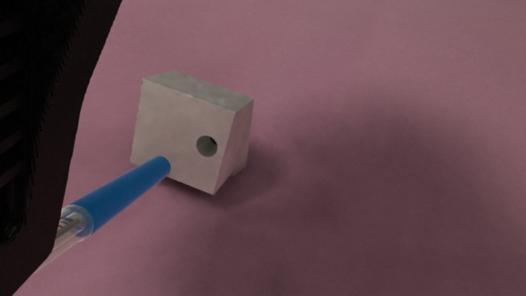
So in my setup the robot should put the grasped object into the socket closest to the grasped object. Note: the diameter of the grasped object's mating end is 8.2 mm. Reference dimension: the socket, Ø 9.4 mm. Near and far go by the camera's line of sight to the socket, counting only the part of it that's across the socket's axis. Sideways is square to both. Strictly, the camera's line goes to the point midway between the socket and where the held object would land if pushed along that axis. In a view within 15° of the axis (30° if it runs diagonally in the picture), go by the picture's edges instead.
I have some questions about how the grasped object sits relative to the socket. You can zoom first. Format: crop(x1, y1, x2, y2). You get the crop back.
crop(100, 90, 240, 230)
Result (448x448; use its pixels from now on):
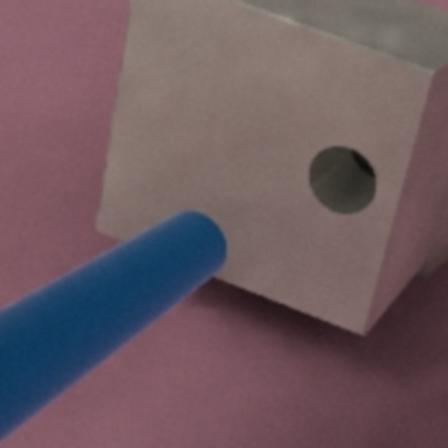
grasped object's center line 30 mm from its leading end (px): [22, 357]
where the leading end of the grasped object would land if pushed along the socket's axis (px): [303, 165]
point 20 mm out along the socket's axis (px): [274, 236]
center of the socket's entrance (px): [342, 180]
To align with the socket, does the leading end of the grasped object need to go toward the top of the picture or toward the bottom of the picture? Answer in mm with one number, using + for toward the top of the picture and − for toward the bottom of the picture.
-4.7
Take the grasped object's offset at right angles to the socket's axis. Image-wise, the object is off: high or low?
High
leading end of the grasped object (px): [197, 242]
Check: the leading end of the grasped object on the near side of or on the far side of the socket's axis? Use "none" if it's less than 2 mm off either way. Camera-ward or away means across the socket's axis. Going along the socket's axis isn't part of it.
far side
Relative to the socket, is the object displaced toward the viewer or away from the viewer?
Away from the viewer
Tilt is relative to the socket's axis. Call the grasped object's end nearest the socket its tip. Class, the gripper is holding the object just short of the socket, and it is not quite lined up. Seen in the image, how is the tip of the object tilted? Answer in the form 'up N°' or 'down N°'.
down 1.6°
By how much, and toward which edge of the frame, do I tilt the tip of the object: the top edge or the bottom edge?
1.6° toward the top edge
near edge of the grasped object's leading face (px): [221, 223]
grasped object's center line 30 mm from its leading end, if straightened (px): [17, 374]
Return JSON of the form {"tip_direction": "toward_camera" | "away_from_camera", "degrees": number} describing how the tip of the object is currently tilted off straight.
{"tip_direction": "away_from_camera", "degrees": 3.1}
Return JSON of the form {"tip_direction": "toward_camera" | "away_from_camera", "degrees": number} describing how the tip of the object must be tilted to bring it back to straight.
{"tip_direction": "toward_camera", "degrees": 3.1}
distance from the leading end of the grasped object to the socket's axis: 5.6 mm
